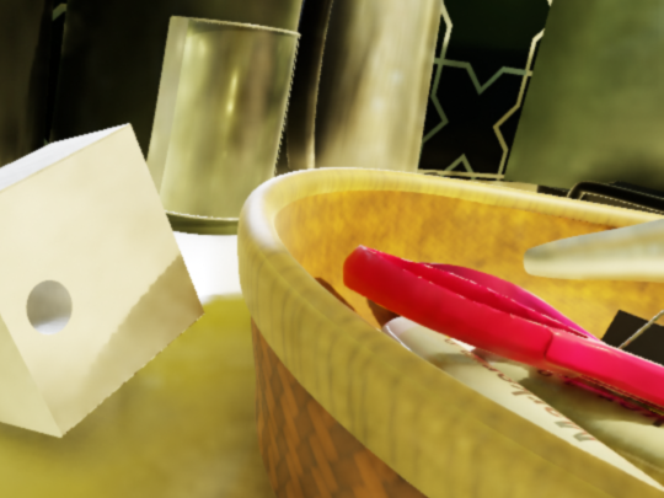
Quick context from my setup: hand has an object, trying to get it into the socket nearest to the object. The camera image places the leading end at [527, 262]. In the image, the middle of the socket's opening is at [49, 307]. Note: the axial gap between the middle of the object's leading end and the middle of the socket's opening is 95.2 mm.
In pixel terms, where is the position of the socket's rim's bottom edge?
[49, 334]

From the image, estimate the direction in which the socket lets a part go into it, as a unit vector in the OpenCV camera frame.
[-0.71, 0.01, 0.70]

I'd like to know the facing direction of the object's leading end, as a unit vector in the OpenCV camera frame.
[-0.69, 0.07, 0.72]

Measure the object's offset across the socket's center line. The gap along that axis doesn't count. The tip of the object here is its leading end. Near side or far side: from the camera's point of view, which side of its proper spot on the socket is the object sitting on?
Near side

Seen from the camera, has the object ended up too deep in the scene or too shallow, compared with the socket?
Too shallow

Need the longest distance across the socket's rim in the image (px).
55

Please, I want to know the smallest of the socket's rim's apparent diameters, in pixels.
46

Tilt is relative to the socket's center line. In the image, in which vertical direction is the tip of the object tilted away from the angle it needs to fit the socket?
Down

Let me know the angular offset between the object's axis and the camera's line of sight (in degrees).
70

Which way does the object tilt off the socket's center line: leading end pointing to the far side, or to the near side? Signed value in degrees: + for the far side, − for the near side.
1
